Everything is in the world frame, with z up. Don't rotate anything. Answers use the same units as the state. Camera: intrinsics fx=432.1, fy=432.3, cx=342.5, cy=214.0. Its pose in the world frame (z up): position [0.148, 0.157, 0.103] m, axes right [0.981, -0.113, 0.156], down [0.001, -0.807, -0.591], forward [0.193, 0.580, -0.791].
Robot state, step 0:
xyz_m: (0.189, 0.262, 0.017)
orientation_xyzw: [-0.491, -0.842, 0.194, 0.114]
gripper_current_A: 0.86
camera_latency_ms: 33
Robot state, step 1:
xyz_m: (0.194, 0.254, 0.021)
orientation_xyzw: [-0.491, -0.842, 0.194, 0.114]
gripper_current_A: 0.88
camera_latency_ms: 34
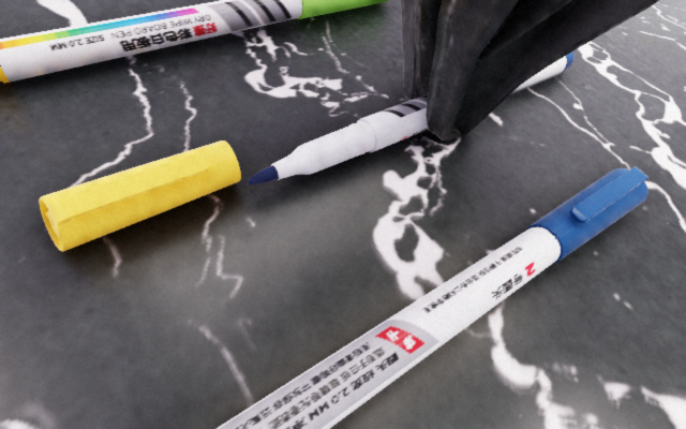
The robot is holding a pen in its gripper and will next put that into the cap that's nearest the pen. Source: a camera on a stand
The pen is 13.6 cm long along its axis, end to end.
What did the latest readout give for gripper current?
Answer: 0.88 A
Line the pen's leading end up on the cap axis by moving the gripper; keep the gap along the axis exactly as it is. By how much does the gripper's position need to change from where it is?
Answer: (-0.004, 0.007, 0.000)
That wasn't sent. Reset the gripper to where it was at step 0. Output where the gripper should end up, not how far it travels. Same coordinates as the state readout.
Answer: (0.189, 0.262, 0.017)
